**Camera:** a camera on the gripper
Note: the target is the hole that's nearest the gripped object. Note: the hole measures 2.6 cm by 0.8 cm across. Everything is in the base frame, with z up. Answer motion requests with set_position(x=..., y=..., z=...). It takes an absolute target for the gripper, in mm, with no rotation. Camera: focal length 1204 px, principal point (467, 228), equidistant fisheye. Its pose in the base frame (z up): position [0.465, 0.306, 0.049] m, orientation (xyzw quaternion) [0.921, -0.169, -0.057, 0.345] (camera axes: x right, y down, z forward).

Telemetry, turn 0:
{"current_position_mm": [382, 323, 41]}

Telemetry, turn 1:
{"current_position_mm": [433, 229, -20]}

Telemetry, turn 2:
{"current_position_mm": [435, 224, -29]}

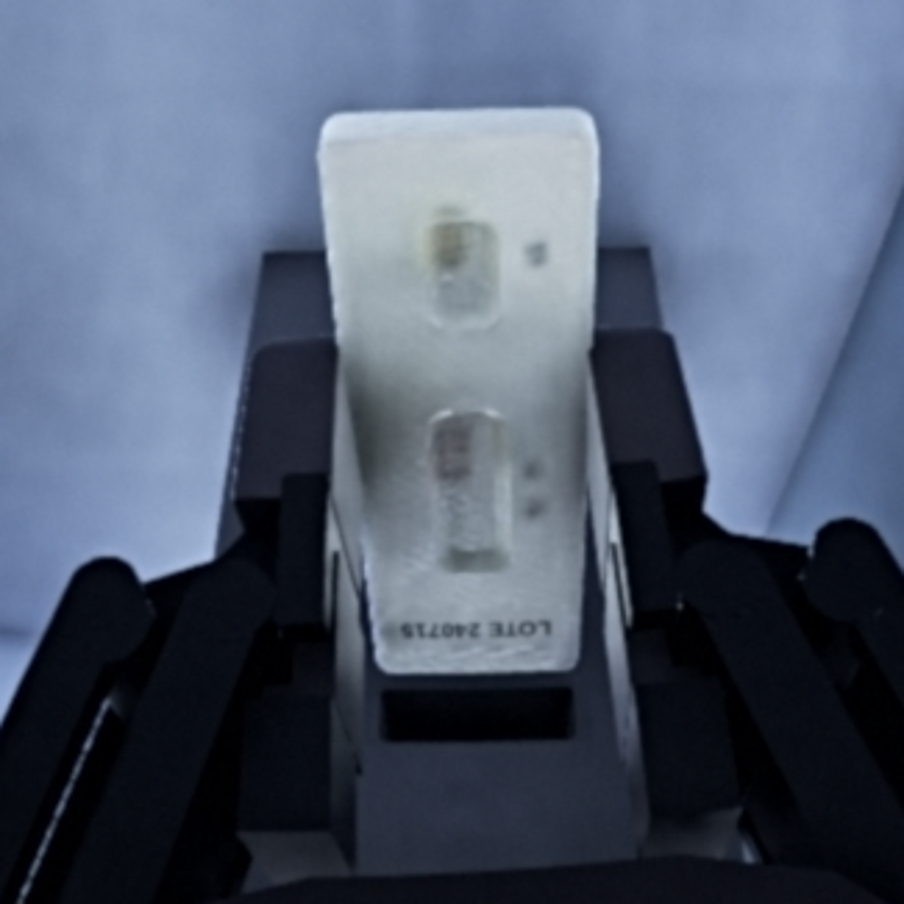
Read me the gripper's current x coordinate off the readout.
435
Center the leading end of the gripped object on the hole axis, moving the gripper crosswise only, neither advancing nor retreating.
set_position(x=435, y=224, z=-32)
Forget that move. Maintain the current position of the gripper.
set_position(x=435, y=224, z=-29)
